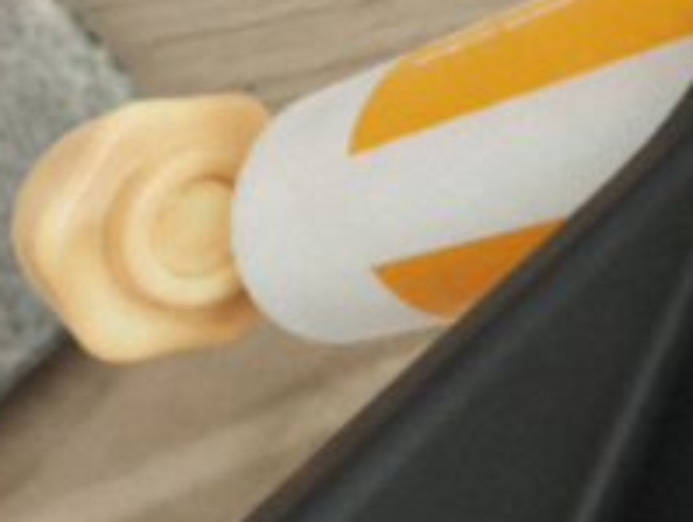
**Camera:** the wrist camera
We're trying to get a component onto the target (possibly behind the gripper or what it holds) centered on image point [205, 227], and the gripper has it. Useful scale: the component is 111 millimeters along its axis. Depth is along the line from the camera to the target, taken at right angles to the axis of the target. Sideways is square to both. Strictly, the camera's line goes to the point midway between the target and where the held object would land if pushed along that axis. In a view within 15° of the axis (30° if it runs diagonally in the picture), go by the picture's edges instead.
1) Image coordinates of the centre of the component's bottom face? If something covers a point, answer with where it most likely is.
(347, 210)
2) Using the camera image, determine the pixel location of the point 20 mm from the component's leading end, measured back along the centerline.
(500, 163)
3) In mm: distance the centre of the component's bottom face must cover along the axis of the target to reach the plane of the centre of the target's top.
4.4 mm
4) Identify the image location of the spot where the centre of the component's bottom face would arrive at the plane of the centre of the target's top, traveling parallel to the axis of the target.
(327, 207)
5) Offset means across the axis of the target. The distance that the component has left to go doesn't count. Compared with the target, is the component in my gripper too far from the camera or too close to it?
It's too far from the camera.
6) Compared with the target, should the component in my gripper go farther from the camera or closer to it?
It should go closer to the camera.
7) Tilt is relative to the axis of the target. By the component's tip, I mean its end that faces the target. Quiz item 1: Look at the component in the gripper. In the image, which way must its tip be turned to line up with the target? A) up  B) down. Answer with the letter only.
A
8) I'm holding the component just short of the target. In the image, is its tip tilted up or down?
Down
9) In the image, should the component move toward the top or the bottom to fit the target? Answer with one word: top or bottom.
bottom
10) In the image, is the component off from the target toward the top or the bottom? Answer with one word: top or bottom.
top
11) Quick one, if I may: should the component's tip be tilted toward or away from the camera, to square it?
Away
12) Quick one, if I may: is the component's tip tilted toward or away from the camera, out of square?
Toward
